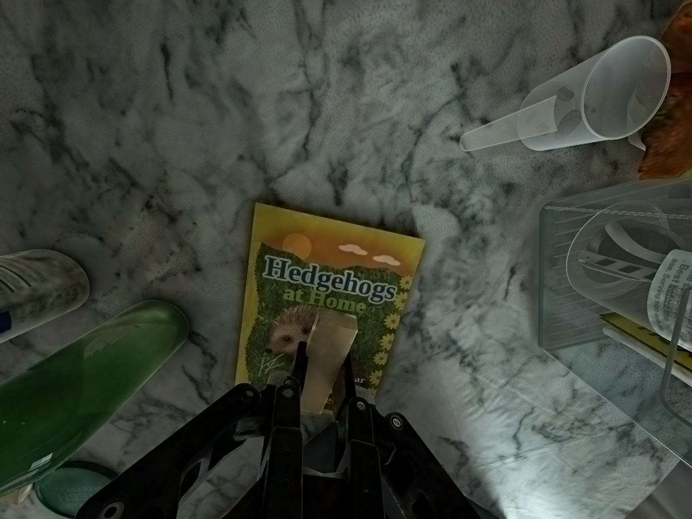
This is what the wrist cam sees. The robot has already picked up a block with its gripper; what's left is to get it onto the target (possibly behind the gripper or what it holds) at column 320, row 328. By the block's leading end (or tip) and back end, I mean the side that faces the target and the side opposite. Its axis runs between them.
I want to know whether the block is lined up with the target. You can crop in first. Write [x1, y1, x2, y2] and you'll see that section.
[140, 30, 510, 400]
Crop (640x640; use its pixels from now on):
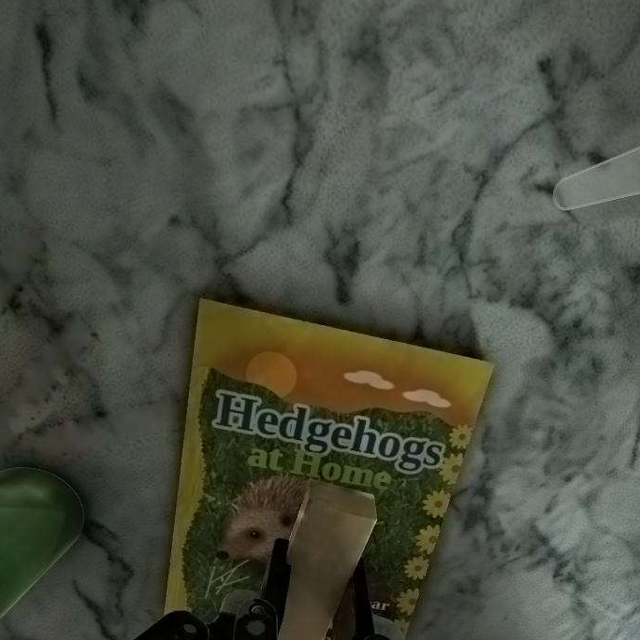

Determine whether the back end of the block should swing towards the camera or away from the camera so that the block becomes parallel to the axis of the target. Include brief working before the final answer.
If it were straight, the block would be seen about 39° from end-on
It's seen about 43° from end-on
Its back end leans 43 - 39 = 4° away from the camera, so its leading end points towards the camera
Answer: towards

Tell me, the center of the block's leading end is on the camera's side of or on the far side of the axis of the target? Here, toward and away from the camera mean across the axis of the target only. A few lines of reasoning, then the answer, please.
Leading end at x=313, y=560, target at x=312, y=516
Gap along the axis ≈ 35.6 mm
Pushed straight on, it lands at x=317, y=511
Its miss has a component of 4.8 px towards the camera
Scale that way ≈ 1.78 px/mm
Offset = 4.8 / 1.78 = 2.7 mm
Answer: camera's side

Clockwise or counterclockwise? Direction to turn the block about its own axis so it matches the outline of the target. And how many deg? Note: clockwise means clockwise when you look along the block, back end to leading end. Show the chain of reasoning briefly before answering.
Across its leading end, its midline runs from x=283, y=553 to x=342, y=568
Matched to the target, that would run from x=282, y=556 to x=343, y=565
So it's rolled about 7° clockwise
Answer: counterclockwise, 7°

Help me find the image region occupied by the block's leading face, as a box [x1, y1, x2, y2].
[259, 476, 374, 632]

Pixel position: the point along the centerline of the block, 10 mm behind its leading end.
x=311, y=580

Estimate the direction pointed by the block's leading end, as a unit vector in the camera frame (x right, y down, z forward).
[-0.05, -0.35, 0.93]

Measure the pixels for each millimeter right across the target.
2.0
